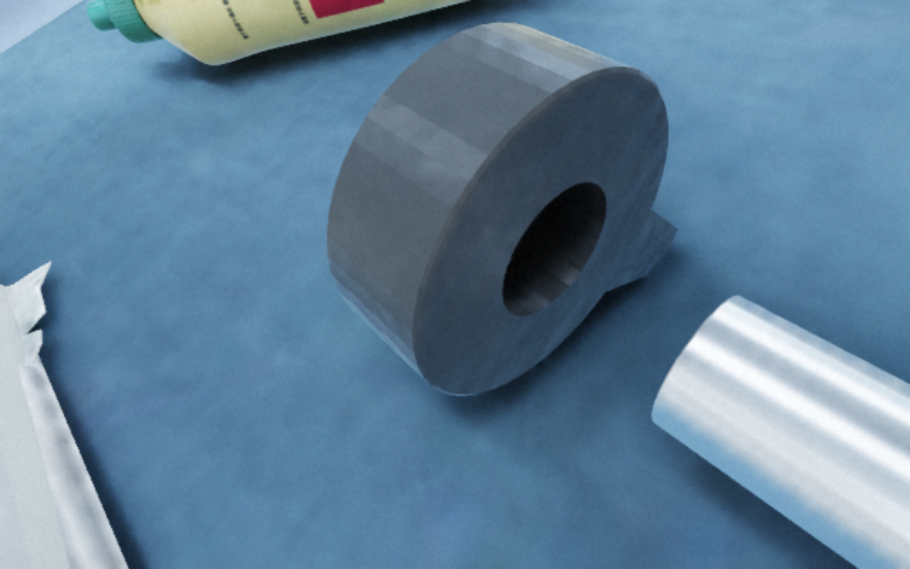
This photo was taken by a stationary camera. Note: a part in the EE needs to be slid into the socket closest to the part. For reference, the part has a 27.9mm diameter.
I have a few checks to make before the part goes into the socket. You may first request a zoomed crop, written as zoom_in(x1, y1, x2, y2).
zoom_in(340, 9, 900, 569)
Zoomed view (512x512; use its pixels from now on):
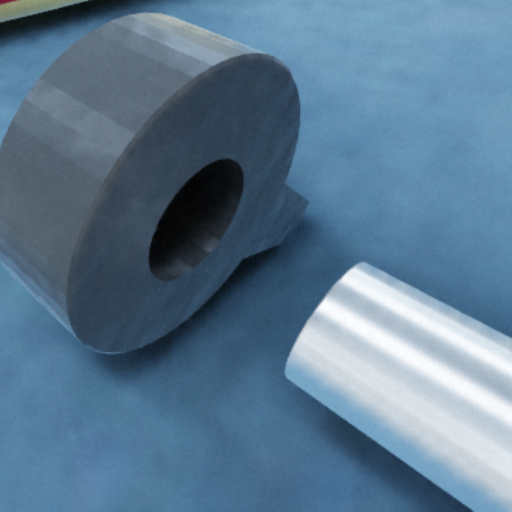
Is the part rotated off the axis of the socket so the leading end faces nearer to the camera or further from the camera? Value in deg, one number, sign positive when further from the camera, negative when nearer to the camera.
1.2
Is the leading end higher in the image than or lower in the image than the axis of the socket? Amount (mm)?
2.4 mm lower
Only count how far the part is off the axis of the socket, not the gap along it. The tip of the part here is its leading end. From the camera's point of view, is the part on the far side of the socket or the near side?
The far side
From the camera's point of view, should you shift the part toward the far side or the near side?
The near side
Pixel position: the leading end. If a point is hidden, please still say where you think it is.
[325, 321]
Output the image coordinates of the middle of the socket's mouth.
[198, 222]
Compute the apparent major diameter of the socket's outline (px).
141
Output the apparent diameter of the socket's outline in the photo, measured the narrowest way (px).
62
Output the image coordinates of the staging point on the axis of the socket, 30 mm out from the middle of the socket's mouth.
[320, 302]
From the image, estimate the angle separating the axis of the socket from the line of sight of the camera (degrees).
63.9
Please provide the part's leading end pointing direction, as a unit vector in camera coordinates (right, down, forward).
[-0.67, -0.48, 0.56]
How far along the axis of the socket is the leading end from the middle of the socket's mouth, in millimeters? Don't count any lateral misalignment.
30.9 mm
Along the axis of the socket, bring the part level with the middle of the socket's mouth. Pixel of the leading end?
[209, 242]
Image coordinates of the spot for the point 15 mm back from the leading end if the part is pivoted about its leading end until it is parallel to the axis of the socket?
[396, 368]
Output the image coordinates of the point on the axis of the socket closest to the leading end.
[324, 305]
